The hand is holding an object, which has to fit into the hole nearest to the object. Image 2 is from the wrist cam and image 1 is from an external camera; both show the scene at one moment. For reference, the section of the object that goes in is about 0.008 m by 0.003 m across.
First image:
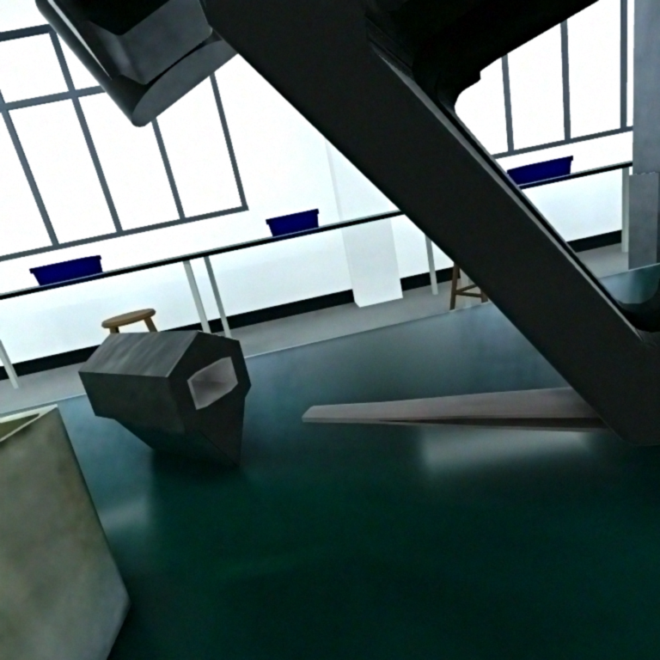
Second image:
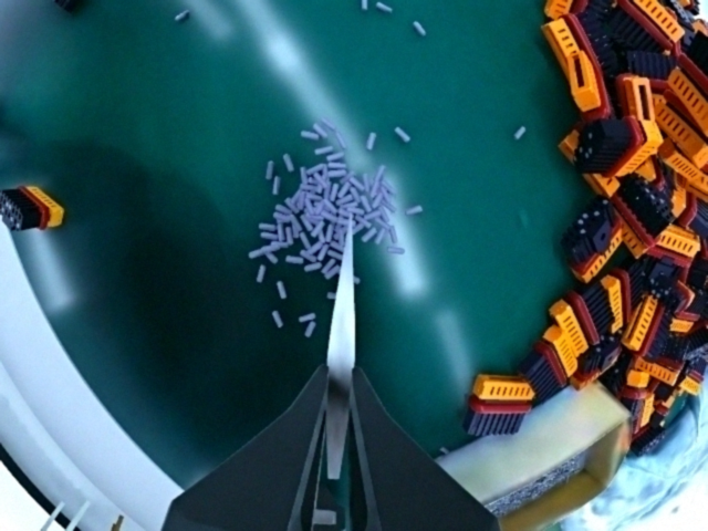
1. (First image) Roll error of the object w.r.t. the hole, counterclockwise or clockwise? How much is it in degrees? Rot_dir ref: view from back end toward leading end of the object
0°
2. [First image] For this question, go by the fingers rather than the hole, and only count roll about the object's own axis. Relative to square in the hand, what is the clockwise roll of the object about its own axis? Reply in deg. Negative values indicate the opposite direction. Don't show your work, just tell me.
-1
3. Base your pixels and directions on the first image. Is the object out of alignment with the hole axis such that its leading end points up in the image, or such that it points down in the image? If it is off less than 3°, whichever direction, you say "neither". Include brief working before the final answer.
Leading end at (308,413)
50 mm back along its center line: (571,408)
If it were straight, that would be at (573,442)
The difference has a component of 34.1 px up in the image
At about 6.59 px/mm, that's 34.1 / 6.59 = 5.2 mm
Its back end leans asin(5.2 / 50) = 6° that way, so its leading end points down in the image
So: Down
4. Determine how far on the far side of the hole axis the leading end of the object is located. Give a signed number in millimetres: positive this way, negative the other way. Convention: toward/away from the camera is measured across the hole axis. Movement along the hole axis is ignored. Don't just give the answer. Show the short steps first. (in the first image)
The first image: leading end at (308,413), hole at (214,381)
The second image: leading end at (333,477), hole at (321,516)
Let g be the gap along the axis, d the offset away from the first image's camera, and s the offset downward in the first image
s ≈ 5.6 mm
In the first image it looks 20.6 mm out along the axis: 0.67 g + 0.75 d - 0.03 s = 20.6
In the second image it looks 3.2 mm across the axis (right is positive): -0.89 d + 0.45 s = 3.2
Solving: g = 31.9 mm, d = -0.8 mm
So: -0.8
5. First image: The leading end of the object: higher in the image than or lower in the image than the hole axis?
Lower
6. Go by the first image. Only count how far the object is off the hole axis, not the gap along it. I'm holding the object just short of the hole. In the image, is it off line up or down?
down
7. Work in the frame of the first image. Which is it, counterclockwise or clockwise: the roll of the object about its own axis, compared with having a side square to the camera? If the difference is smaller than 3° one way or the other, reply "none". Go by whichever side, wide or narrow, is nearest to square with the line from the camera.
Counterclockwise
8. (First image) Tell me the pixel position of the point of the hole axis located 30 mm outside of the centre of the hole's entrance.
(305,387)
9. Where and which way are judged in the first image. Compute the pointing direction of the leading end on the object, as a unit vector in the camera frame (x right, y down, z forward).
[-0.85, 0.12, 0.51]
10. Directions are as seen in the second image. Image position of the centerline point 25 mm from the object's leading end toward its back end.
(335,447)
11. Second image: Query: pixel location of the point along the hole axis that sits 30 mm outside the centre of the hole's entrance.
(325,486)
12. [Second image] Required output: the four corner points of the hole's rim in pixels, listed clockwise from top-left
(309,509), (334,511), (334,524), (308,521)
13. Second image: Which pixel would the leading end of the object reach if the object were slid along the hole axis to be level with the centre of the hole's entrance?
(328,510)
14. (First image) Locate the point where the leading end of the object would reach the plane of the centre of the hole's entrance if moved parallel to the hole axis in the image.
(209,403)
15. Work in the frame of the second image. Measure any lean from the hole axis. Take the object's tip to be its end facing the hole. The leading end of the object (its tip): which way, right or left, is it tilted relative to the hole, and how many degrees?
Right, 3°
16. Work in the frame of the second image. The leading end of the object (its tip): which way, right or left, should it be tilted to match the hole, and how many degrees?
Left, 3°
